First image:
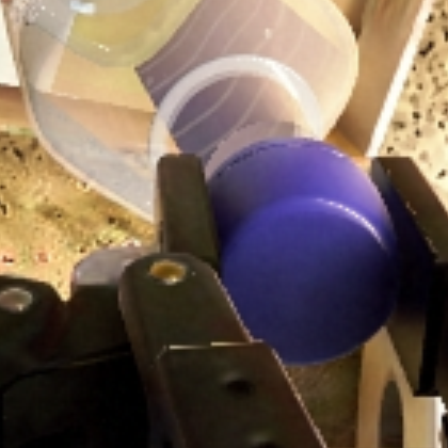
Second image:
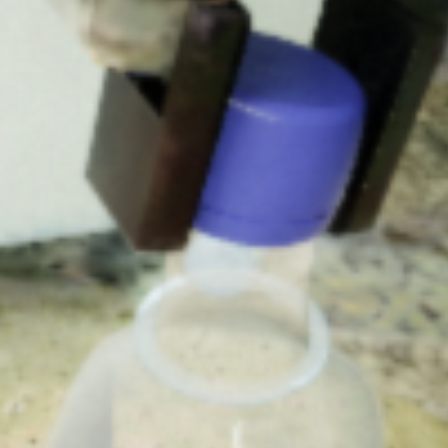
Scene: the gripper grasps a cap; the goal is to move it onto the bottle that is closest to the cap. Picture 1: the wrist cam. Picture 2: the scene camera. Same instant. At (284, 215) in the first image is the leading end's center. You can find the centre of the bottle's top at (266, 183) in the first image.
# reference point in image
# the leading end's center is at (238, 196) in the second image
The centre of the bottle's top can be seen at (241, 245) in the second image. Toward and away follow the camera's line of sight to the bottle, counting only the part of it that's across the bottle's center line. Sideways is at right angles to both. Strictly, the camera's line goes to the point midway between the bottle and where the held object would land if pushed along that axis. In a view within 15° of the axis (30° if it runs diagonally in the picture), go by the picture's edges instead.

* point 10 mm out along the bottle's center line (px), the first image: (285, 210)
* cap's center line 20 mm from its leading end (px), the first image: (303, 282)
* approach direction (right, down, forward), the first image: [-0.22, -0.36, 0.91]
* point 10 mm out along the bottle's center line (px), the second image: (247, 193)
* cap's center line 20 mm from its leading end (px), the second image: (269, 77)
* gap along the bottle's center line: 8 mm
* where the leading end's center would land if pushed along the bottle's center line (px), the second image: (234, 239)
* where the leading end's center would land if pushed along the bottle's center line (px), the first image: (268, 192)
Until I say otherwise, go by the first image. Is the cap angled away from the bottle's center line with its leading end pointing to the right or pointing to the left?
right
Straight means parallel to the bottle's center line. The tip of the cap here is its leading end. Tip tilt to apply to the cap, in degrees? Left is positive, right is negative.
+9°
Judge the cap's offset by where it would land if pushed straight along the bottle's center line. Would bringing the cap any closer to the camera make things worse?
No
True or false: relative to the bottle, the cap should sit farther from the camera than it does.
False
